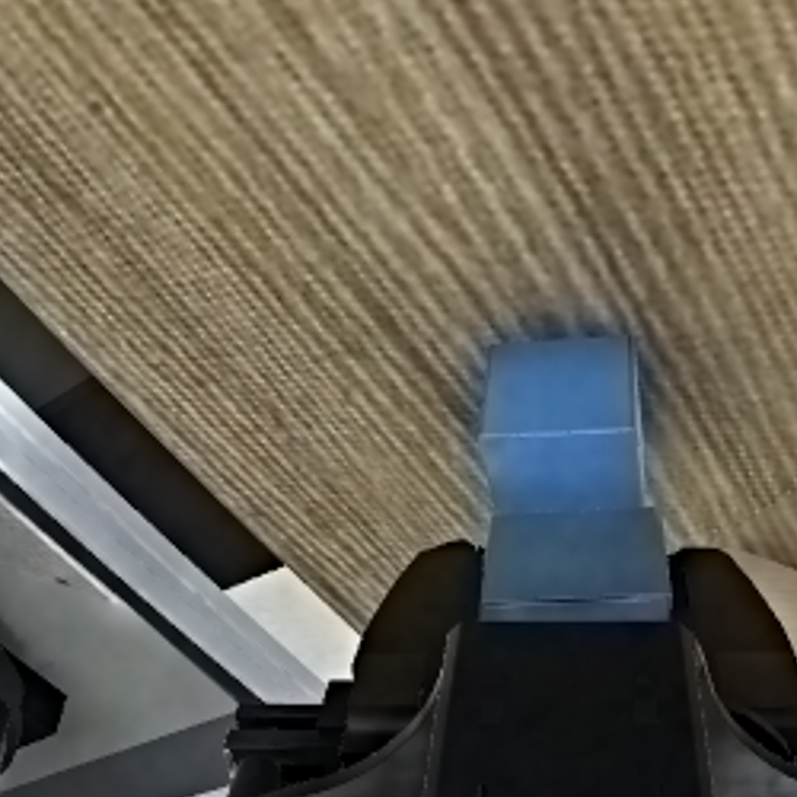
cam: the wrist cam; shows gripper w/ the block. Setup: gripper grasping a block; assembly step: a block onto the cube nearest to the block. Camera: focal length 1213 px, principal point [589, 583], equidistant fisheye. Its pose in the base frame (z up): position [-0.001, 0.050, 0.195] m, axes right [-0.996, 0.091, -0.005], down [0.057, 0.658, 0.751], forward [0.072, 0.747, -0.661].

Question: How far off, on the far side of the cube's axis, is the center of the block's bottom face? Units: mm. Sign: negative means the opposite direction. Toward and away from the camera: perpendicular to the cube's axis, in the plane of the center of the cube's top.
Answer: 0
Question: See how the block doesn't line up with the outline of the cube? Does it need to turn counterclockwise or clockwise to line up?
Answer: counterclockwise
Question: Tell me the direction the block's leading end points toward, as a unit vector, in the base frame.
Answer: [0.04, 0.30, -0.95]
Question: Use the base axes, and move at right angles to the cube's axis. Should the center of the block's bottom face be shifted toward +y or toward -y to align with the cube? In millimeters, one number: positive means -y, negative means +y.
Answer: +1
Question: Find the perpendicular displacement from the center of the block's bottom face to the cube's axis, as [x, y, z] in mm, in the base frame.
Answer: [2.7, -0.7, 0.0]
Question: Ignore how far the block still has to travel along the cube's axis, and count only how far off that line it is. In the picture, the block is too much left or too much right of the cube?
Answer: Too much right
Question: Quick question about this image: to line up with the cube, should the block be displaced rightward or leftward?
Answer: It should be displaced leftward.
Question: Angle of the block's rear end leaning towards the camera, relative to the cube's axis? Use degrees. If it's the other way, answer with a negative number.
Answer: +18
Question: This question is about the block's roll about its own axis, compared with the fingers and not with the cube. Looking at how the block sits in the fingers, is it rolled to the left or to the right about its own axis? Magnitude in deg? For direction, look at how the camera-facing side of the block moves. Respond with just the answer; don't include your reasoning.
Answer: 3 degrees left
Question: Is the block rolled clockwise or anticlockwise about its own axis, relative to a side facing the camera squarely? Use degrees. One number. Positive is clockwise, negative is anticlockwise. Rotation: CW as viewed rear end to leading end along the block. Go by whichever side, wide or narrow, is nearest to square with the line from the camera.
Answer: -3
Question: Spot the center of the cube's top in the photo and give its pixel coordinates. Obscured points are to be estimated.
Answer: [565, 492]
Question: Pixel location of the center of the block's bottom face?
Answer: [578, 581]
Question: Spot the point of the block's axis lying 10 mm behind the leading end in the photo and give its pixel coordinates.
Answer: [578, 611]
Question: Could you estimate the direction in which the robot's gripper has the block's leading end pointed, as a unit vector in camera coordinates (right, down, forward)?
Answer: [-0.01, -0.51, 0.86]
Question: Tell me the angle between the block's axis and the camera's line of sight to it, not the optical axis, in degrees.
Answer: 31
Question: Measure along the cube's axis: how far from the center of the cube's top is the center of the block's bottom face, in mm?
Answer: 22 mm
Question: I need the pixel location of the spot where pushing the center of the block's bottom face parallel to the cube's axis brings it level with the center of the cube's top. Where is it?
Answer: [579, 493]
